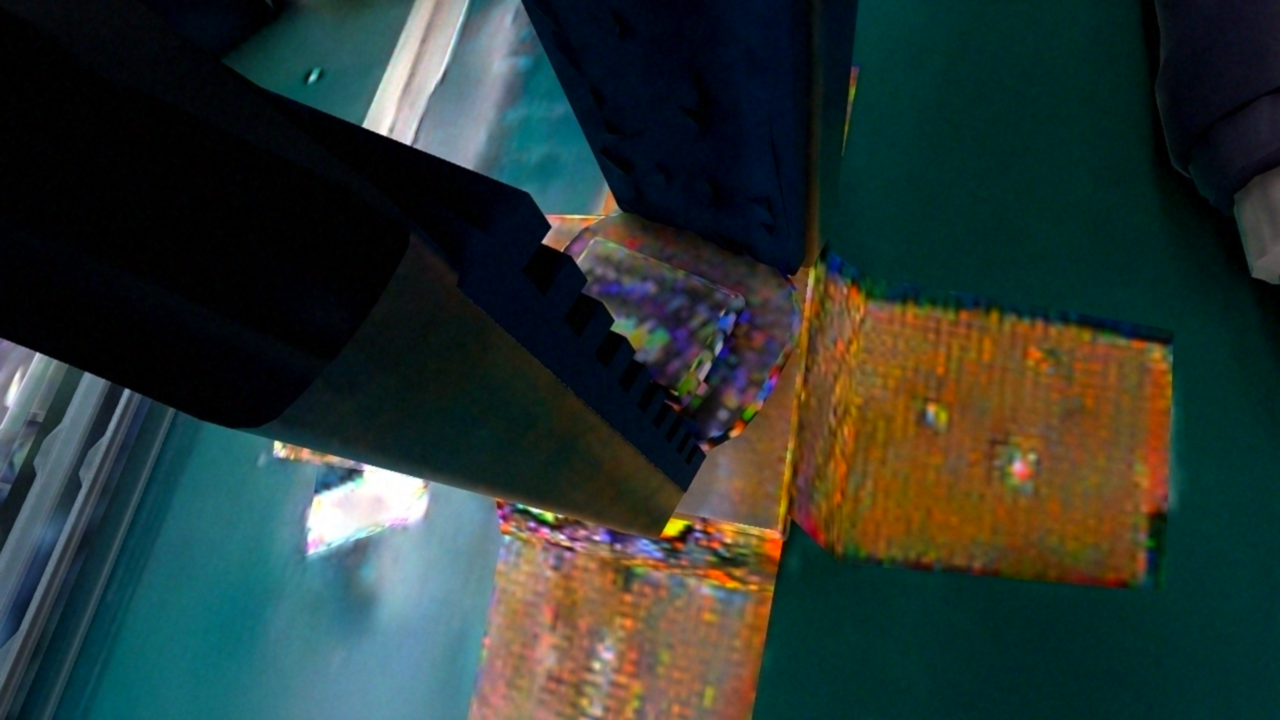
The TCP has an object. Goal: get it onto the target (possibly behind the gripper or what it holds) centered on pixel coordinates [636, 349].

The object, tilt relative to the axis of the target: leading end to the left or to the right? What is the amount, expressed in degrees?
0 deg
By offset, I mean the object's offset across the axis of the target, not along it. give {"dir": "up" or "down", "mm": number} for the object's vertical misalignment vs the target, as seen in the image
{"dir": "down", "mm": 6}
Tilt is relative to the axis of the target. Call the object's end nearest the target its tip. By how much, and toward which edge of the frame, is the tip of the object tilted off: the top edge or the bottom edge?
3° toward the bottom edge
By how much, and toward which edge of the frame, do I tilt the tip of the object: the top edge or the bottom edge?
3° toward the top edge
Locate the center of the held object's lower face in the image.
(652, 322)
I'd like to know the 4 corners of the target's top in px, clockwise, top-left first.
(528, 210), (825, 215), (787, 544), (452, 479)
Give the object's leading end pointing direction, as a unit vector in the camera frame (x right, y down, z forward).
[0.27, 0.38, 0.89]
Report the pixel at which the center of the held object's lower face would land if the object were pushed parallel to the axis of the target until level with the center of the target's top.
(692, 382)
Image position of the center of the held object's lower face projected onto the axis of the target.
(581, 283)
